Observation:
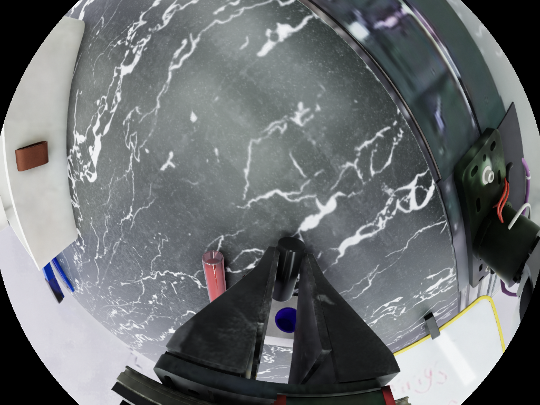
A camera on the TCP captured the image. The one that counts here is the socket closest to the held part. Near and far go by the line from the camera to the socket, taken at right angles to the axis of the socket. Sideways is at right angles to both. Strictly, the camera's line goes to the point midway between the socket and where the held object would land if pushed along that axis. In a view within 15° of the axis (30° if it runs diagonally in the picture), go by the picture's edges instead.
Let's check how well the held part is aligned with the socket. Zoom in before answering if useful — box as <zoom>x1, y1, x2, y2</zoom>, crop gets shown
<zoom>200, 220, 360, 380</zoom>
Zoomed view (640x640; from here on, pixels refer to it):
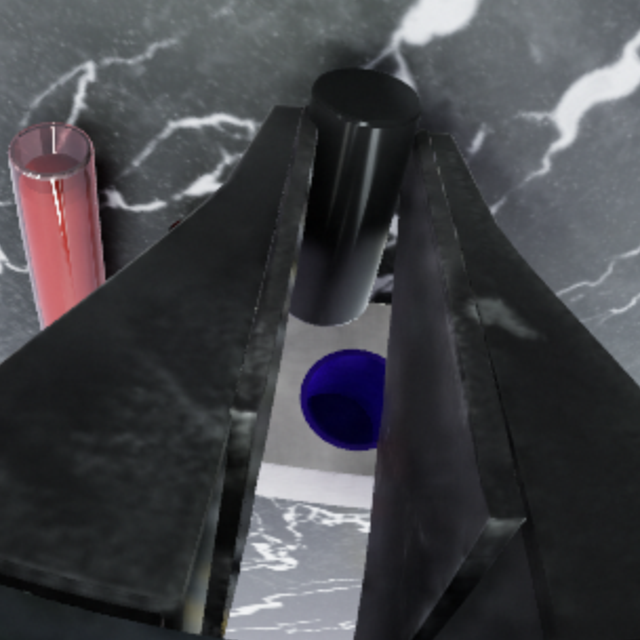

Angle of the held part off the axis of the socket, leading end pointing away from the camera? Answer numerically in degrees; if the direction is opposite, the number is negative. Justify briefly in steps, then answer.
Leading end at x=320, y=294
30 mm back along its center line: x=355, y=149
If it were straight, that would be at x=361, y=199
The difference has a component of 49.3 px further from the camera
At about 5.76 px/mm, that's 49.3 / 5.76 = 8.6 mm
Its tail end leans asin(8.6 / 30) = 17° that way, so its leading end points nearer to the camera
=> -17

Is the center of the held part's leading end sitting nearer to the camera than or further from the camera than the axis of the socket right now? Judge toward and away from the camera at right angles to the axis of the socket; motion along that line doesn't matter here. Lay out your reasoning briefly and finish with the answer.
Leading end at x=320, y=294, socket at x=356, y=398
Gap along the axis ≈ 20.8 mm
Pushed straight in, it lands at x=300, y=340
Its miss has a component of 26.6 px further from the camera
Scale that way ≈ 4.87 px/mm
Offset = 26.6 / 4.87 = 5.5 mm
=> further

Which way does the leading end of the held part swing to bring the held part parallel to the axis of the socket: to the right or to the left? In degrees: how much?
left, 9°
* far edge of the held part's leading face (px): x=340, y=268
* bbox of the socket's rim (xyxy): [306, 355, 404, 444]
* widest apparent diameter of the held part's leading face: 95 px
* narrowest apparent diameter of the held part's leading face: 64 px
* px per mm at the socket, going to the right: 5.4
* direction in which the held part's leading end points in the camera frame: [-0.14, 0.94, 0.31]
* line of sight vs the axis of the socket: 22°
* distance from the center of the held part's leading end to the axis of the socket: 15.4 mm
